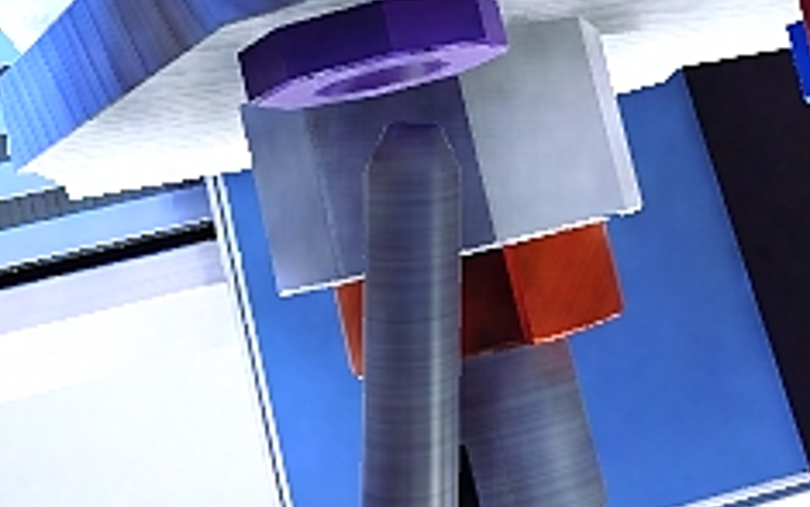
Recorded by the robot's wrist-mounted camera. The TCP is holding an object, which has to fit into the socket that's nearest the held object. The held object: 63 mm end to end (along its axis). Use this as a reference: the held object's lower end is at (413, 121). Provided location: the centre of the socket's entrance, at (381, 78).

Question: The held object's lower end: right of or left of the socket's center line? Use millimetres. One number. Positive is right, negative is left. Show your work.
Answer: Leading end at (413, 121), socket at (381, 78)
Gap along the axis ≈ 3.6 mm
Pushed straight in, it lands at (402, 73)
Its miss has a component of 21.6 px right
Scale that way ≈ 13.74 px/mm
Offset = 21.6 / 13.74 = 1.6 mm
Answer: 1.6
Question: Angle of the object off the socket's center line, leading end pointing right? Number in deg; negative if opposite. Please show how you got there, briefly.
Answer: Leading end at (413, 121)
20 mm back along its center line: (410, 399)
If it were straight, that would be at (476, 396)
The difference has a component of 65.4 px left
At about 14.06 px/mm, that's 65.4 / 14.06 = 4.7 mm
Its rear end leans asin(4.7 / 20) = 14° that way, so its leading end points right
Answer: 14
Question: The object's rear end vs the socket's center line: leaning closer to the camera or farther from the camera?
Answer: farther
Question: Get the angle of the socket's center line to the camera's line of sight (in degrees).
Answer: 83
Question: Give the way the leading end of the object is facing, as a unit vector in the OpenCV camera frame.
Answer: [0.01, -1.00, 0.04]
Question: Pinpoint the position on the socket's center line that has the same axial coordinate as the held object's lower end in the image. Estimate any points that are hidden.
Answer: (392, 126)
